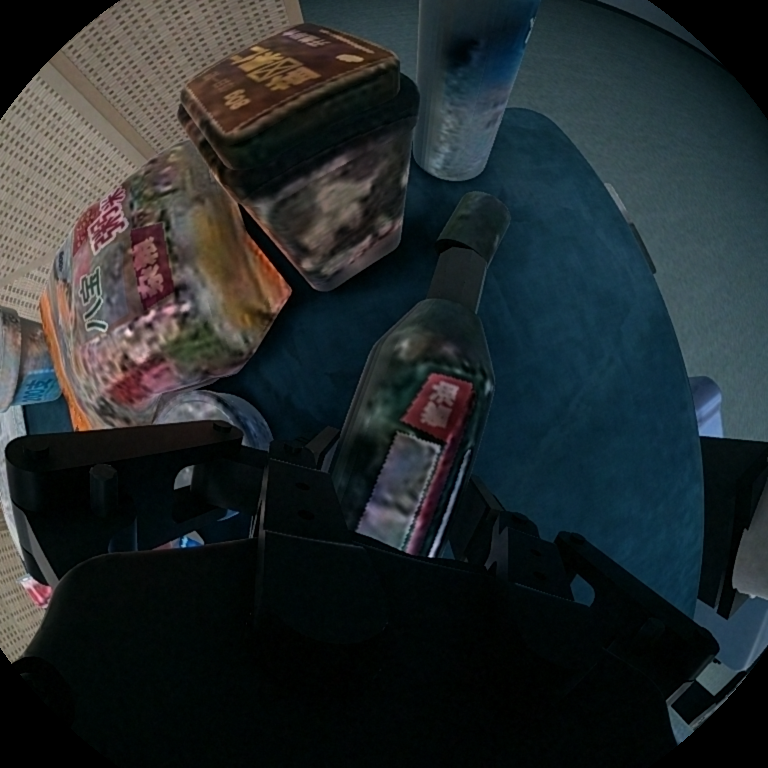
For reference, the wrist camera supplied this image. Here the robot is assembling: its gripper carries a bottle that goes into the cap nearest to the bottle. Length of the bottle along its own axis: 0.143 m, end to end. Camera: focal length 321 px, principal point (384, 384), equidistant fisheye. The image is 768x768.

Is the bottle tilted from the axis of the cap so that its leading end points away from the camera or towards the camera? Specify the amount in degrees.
Away, 10°
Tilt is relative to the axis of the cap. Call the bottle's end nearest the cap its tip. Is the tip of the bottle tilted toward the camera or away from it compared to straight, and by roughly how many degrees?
Away from the camera, 10°
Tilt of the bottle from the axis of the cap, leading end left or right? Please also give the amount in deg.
Left, 10°
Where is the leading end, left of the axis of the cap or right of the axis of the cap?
Right
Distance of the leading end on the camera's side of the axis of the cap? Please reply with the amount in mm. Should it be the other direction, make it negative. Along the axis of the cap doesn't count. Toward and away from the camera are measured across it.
7.0
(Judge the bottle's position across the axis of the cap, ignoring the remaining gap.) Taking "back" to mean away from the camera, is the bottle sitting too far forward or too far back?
too far forward
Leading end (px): (463, 262)
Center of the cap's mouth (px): (460, 257)
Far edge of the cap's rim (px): (455, 267)
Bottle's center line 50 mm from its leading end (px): (434, 364)
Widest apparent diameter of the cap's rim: 50 px
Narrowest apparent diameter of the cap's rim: 23 px
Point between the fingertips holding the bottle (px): (395, 478)
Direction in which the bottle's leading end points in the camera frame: [0.32, -0.92, 0.21]
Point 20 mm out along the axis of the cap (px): (442, 291)
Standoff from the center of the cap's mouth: 5.3 mm
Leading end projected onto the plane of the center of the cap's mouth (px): (468, 254)
